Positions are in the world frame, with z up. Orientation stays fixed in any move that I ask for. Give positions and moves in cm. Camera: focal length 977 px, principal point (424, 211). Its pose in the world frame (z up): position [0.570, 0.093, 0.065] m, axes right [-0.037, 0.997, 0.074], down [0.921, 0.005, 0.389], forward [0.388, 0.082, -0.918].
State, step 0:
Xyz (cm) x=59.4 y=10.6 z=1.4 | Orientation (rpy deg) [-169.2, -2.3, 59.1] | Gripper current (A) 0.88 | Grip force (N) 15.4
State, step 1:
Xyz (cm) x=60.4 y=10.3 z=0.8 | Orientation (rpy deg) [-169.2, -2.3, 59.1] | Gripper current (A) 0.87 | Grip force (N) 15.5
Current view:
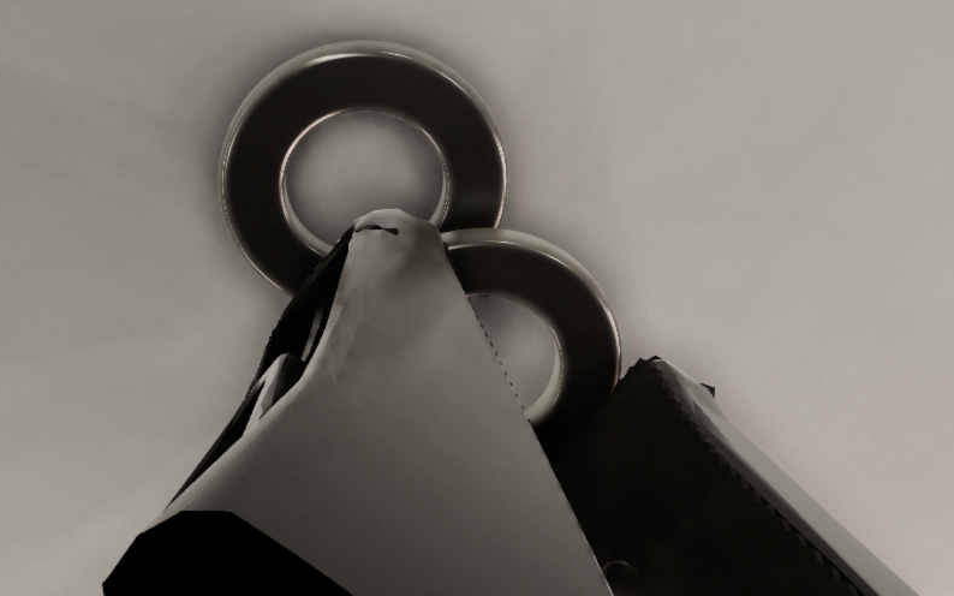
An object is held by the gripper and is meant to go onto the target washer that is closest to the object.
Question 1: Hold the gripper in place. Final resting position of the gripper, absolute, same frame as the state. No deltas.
x=60.4 y=10.3 z=0.8
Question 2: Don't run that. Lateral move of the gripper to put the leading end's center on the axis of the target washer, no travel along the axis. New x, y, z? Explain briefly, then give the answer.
Now at x=60.4 y=10.3 z=0.8
Move by x=-1.1 y=-0.8 z=0.0
x: 60.4 - 1.1 = 59.3
y: 10.3 - 0.8 = 9.5
z: 0.8 + 0.0 = 0.8
So: x=59.3 y=9.5 z=0.8
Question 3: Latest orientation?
[-169.2, -2.3, 59.1]
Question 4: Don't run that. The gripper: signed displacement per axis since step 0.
x=1.0 y=-0.3 z=-0.6
